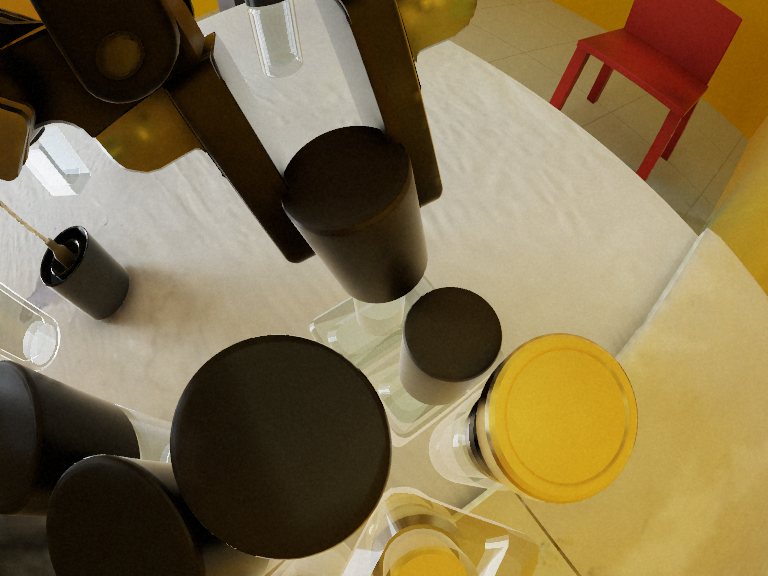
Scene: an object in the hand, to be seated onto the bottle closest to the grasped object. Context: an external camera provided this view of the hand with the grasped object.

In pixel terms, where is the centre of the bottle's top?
[379, 295]
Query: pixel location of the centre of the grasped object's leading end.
[379, 258]
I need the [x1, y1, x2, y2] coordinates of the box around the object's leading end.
[333, 217, 427, 303]
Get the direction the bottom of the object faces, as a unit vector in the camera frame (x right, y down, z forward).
[0.18, 0.37, 0.91]
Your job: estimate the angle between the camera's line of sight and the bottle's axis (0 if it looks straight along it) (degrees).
26
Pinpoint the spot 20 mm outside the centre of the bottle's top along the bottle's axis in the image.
[377, 250]
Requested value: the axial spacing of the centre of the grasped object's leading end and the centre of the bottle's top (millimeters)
17.1
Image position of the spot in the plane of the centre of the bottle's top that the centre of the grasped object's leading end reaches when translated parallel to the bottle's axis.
[380, 295]
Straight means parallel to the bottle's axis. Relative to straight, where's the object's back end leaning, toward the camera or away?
It's leaning toward the camera.
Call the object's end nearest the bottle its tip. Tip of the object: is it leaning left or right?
Right.
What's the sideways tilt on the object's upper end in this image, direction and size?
Left, 10°
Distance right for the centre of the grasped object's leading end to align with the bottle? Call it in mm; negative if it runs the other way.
-0.4
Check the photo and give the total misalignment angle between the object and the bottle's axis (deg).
11
